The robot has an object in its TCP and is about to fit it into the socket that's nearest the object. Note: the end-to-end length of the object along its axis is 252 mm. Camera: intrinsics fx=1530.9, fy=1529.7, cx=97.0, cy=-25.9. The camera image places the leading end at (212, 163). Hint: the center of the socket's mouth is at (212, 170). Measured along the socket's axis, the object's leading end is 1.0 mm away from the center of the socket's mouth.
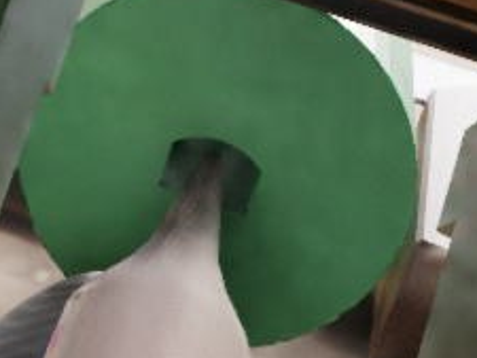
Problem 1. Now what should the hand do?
It's lined up and straight, so guide it straight in.
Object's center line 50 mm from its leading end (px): (162, 328)
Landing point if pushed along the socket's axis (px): (213, 160)
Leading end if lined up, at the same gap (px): (211, 173)
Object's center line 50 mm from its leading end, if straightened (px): (165, 329)
